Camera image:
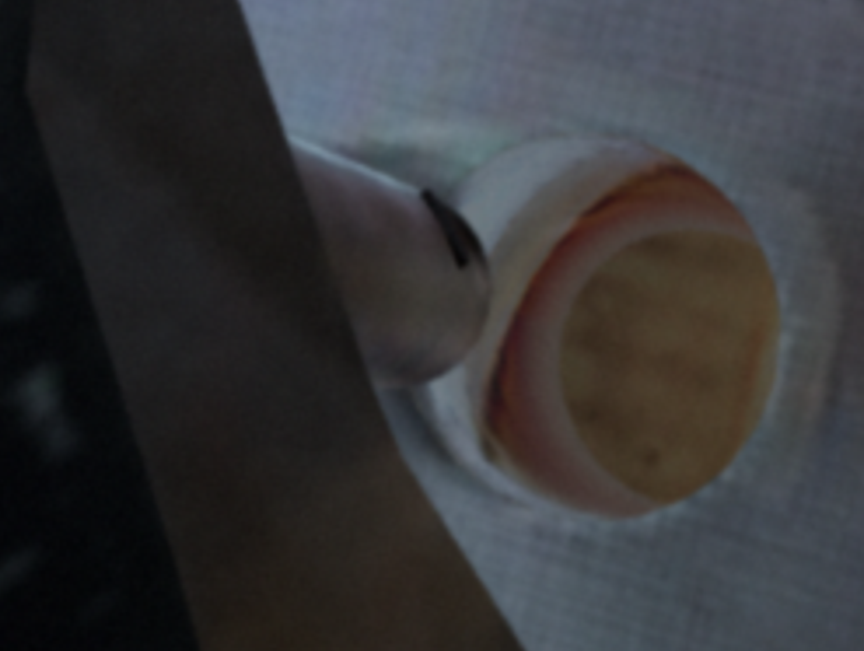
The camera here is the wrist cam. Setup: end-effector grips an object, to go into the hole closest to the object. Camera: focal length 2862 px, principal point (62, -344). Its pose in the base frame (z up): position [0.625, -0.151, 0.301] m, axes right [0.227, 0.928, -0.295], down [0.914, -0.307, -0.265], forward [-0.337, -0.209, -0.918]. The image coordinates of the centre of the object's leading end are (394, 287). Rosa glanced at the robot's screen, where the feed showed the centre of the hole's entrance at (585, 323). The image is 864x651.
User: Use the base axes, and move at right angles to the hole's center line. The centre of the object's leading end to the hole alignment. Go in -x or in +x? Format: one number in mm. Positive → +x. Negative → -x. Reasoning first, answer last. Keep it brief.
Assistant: Move right ≈ 12.2 mm, along [0.24, 0.97, 0.00]
Move down in the image ≈ 2.3 mm, along [0.97, -0.24, 0.00]
x: 12.2 × 0.24 + 2.3 × 0.97 = 5.2 mm
=> 5.2
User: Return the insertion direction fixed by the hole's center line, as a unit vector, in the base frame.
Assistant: [0.00, 0.00, -1.00]
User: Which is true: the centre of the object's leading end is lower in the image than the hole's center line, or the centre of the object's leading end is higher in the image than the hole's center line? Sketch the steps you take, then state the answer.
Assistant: Leading end at (394, 287), hole at (585, 323)
Gap along the axis ≈ 8.7 mm
Pushed straight in, it lands at (416, 294)
Its miss has a component of 31.8 px up in the image
Scale that way ≈ 14.07 px/mm
Offset = 31.8 / 14.07 = 2.3 mm
=> higher
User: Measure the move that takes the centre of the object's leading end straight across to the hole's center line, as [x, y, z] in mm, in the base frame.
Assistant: [5.1, 11.3, 0.0]
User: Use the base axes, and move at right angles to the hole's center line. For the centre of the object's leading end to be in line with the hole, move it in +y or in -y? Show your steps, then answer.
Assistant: Move right ≈ 12.2 mm, along [0.24, 0.97, 0.00]
Move down in the image ≈ 2.3 mm, along [0.97, -0.24, 0.00]
y: 12.2 × 0.97 + 2.3 × -0.24 = 11.3 mm
=> +y
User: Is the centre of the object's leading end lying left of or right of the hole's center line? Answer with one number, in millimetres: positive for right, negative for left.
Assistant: -12.2
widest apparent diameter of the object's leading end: 203 px
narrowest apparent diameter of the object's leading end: 194 px
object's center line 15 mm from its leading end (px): (352, 276)
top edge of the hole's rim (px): (576, 131)
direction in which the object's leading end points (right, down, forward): [0.29, 0.25, 0.92]
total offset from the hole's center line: 12.4 mm
